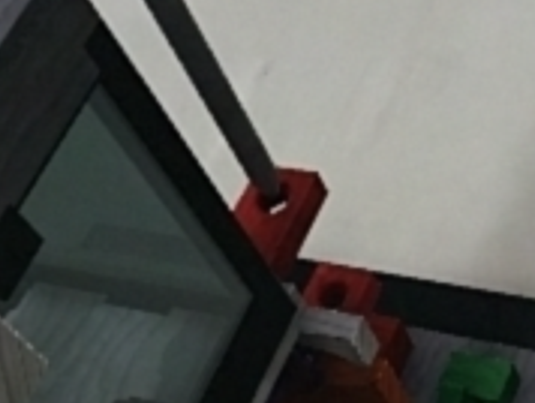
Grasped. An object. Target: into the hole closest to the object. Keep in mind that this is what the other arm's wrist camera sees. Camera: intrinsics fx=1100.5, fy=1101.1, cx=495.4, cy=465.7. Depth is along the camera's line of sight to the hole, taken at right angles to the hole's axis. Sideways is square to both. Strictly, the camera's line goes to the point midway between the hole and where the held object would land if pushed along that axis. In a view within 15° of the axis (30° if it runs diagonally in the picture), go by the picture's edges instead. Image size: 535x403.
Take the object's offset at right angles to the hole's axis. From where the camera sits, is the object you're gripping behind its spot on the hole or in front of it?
In front
